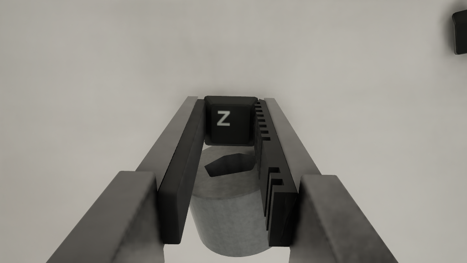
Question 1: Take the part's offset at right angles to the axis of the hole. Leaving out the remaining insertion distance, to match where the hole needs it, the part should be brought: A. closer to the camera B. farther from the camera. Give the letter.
A

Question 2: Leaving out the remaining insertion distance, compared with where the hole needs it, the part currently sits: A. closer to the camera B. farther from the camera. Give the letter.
B

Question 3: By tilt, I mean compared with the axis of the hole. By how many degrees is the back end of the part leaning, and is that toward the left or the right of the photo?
13°, toward the right.

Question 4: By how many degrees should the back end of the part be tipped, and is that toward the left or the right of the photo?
13°, toward the left.

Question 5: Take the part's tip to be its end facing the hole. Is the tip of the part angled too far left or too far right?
Too far left

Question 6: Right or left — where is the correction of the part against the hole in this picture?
Left
